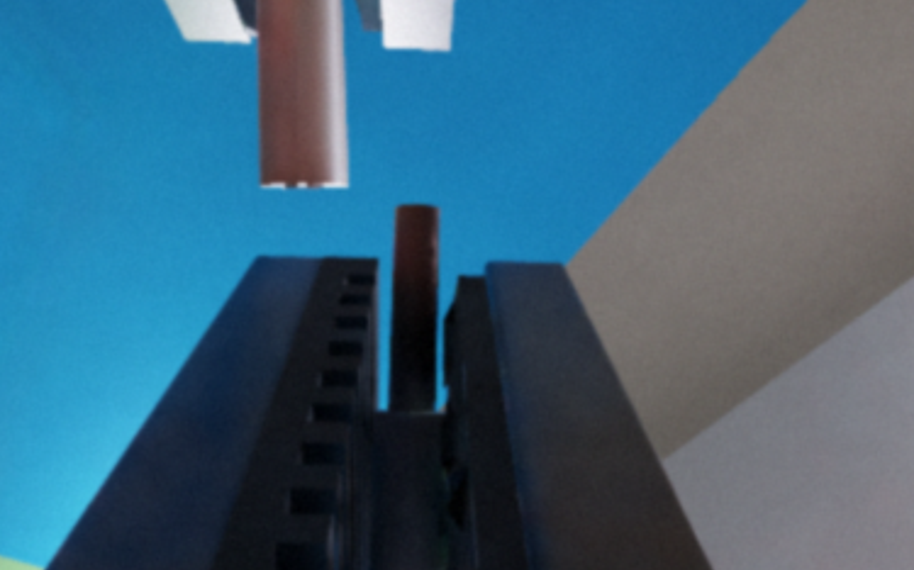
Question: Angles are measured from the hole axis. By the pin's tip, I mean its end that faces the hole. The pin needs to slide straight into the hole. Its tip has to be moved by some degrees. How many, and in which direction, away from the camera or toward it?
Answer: 6 degrees, toward the camera.

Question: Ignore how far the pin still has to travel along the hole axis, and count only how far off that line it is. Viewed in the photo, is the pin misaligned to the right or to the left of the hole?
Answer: Right

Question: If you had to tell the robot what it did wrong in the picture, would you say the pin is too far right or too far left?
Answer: I'd say it's too far right.

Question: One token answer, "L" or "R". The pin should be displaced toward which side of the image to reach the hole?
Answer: L
